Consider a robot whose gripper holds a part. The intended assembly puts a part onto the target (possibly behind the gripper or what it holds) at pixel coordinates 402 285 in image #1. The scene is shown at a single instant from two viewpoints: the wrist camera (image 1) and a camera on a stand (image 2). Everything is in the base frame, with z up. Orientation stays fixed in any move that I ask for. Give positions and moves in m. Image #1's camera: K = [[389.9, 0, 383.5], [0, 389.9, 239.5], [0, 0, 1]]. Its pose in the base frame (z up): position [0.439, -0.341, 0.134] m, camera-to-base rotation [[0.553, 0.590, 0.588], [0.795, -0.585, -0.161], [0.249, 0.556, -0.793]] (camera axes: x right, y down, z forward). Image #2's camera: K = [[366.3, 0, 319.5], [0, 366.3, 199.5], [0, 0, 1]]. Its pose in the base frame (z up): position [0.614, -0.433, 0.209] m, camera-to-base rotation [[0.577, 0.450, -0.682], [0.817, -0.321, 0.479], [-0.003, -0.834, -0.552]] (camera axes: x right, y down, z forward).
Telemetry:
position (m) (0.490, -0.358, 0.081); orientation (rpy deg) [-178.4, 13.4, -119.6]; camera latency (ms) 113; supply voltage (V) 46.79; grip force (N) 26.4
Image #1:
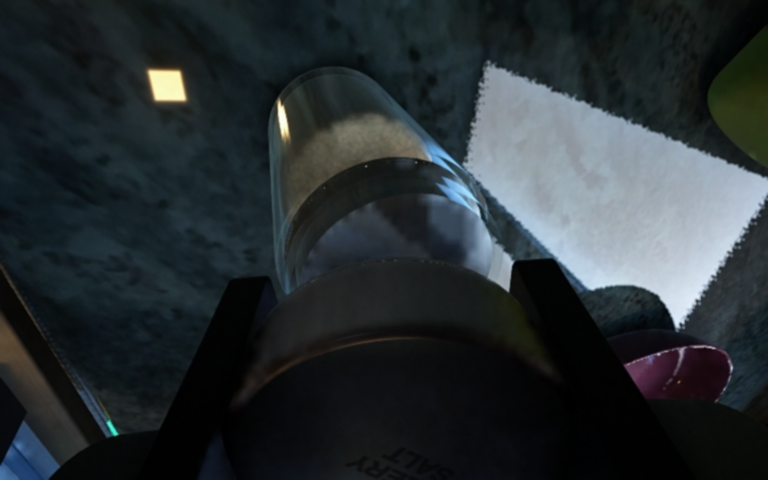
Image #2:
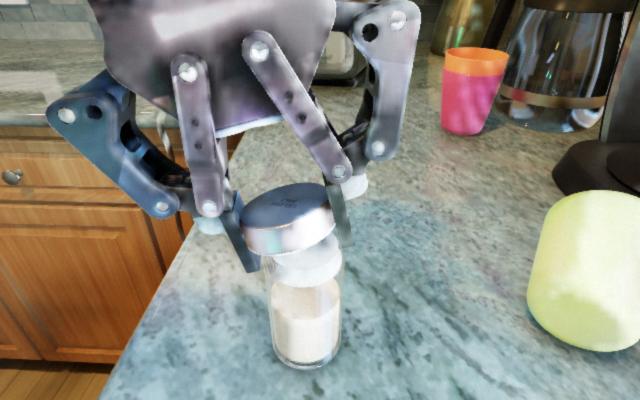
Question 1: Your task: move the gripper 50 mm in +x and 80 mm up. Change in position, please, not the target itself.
(0.050, 0.000, 0.080)
